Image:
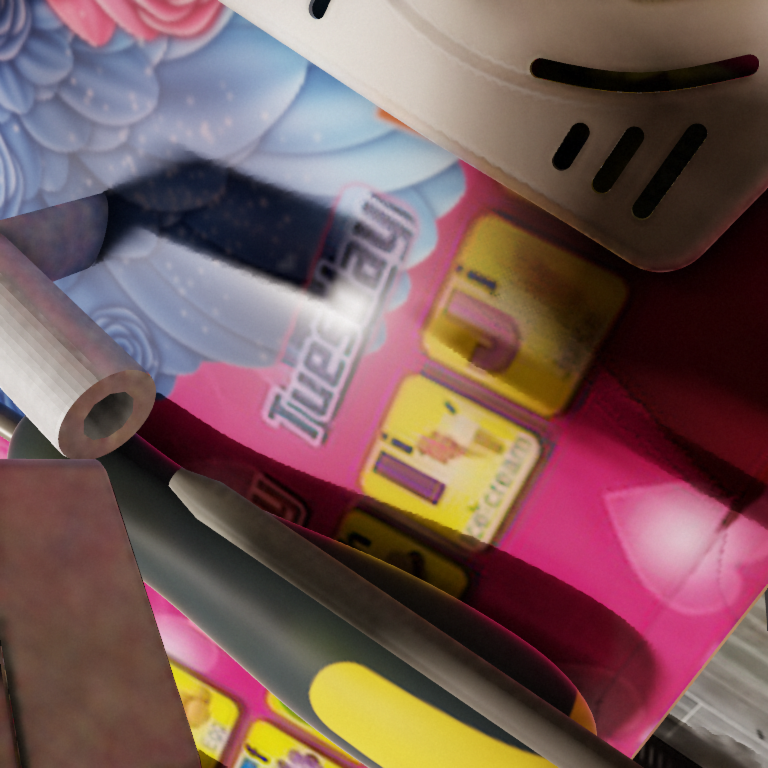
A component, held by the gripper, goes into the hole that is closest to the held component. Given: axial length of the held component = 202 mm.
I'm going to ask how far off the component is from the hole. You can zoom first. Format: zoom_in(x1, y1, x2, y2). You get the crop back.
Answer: zoom_in(0, 300, 320, 620)
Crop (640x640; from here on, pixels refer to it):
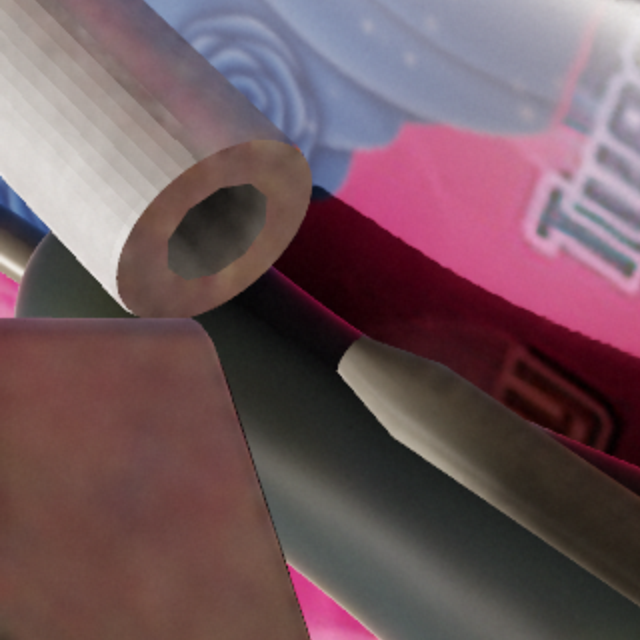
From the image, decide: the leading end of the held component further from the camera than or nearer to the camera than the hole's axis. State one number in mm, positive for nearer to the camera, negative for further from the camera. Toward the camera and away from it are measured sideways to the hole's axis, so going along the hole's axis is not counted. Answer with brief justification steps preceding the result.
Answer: Leading end at x=351, y=354, hole at x=218, y=232
Gap along the axis ≈ 13.0 mm
Pushed straight in, it lands at x=243, y=245
Its miss has a component of 27.3 px further from the camera
Scale that way ≈ 7.7 px/mm
Offset = 27.3 / 7.7 = 3.5 mm
Answer: -3.5
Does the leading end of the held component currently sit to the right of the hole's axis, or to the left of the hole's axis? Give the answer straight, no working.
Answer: Right
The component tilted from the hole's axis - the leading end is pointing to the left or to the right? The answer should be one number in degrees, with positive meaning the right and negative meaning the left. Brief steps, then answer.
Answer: Leading end at x=351, y=354
10 mm back along its center line: x=464, y=431
If it were straight, that would be at x=440, y=444
The difference has a component of 25.5 px to the right
At about 14.64 px/mm, that's 25.5 / 14.64 = 1.7 mm
Its back end leans asin(1.7 / 10) = 10° that way, so its leading end points to the left
Answer: -10
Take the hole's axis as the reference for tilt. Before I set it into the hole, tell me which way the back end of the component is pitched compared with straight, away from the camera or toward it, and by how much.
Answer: Away from the camera by 12°
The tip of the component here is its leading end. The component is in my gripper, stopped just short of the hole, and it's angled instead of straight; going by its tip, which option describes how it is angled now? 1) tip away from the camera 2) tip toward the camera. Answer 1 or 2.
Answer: 2
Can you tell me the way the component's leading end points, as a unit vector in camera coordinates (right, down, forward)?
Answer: [-0.83, -0.53, 0.15]
